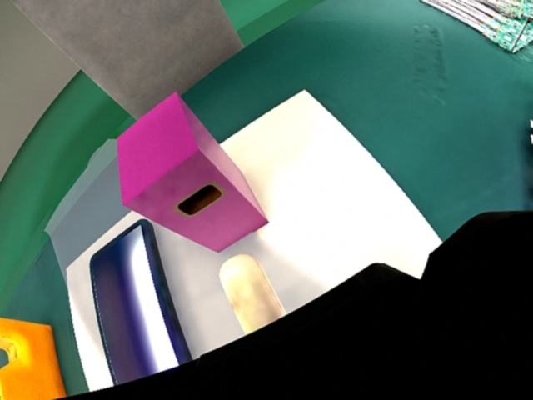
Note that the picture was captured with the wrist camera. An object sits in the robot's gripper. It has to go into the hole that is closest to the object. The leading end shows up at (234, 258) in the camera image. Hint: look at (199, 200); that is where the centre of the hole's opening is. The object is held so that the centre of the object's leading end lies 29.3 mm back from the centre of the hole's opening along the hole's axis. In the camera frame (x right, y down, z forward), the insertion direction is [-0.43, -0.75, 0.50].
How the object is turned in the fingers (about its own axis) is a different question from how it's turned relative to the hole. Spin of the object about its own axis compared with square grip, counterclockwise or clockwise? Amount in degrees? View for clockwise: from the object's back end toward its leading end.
1 degree clockwise

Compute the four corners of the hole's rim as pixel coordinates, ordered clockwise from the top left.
(175, 206), (210, 182), (223, 194), (190, 216)

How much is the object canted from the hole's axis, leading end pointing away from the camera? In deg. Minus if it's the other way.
0

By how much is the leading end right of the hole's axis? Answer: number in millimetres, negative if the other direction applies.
4.2

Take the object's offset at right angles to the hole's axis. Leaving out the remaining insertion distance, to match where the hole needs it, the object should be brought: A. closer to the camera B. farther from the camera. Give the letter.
A

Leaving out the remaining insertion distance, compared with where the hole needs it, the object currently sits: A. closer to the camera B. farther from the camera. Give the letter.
B

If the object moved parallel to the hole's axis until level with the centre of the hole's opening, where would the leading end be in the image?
(211, 204)

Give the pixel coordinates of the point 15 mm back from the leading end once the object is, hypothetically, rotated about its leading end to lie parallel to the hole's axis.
(249, 291)

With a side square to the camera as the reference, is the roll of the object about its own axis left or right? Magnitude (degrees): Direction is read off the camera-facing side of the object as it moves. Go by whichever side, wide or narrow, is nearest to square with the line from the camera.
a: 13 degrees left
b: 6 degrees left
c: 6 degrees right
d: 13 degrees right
a

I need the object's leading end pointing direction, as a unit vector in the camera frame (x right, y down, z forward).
[-0.44, -0.74, 0.51]

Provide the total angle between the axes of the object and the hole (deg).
1
